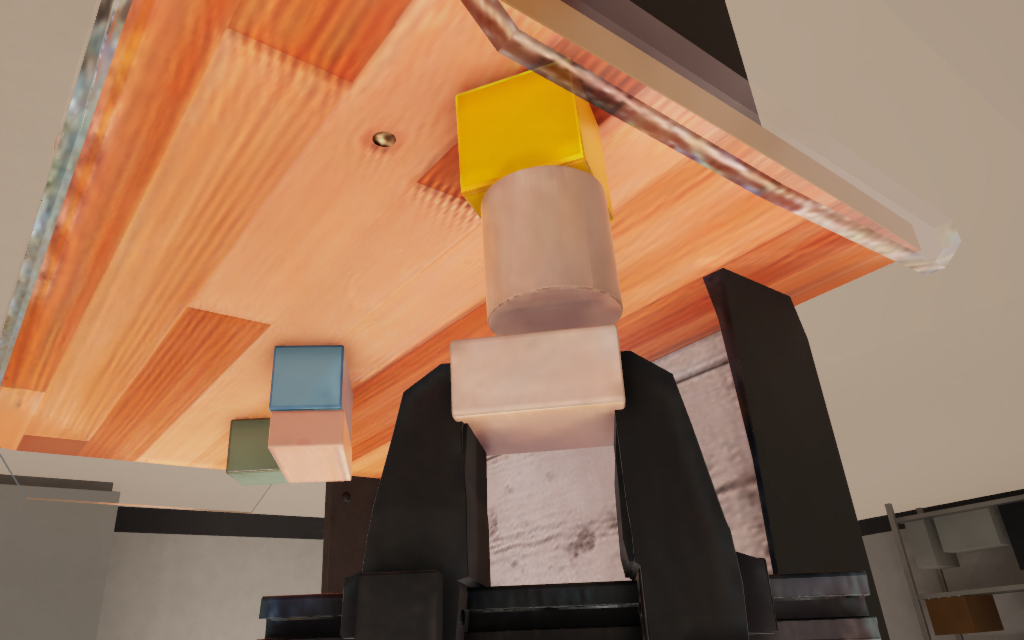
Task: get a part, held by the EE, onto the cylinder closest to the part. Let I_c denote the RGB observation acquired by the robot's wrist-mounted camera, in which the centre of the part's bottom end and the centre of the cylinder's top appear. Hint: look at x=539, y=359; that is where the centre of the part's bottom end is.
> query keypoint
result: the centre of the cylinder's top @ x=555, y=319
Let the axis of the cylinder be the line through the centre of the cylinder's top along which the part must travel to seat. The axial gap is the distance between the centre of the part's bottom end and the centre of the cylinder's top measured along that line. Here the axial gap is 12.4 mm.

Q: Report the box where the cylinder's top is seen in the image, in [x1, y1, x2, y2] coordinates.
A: [488, 287, 623, 346]
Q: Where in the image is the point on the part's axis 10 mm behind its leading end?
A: x=543, y=409
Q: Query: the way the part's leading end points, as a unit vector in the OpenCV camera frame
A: [-0.05, -0.91, 0.42]
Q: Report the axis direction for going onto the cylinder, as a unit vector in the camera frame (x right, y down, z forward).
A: [-0.07, -0.90, 0.43]
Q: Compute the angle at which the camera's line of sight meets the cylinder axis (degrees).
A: 65
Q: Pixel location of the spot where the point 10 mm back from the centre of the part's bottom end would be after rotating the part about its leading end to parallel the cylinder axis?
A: x=544, y=408
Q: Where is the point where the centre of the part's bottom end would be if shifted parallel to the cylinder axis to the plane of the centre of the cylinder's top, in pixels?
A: x=534, y=303
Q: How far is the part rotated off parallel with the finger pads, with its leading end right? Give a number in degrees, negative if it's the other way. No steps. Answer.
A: -1
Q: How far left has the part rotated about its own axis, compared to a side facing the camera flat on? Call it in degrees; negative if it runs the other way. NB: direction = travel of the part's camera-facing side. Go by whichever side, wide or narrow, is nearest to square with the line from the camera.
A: +4
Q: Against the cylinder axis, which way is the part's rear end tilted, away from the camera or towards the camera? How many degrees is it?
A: 0°
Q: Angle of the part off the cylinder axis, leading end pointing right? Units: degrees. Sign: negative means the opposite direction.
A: +1
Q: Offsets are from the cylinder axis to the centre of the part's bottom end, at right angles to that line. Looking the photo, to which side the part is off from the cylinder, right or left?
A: Left
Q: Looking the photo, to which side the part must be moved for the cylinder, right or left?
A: Right
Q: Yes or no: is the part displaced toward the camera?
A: Yes
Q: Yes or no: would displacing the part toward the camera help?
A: No
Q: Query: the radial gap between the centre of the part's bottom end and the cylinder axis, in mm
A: 9.8
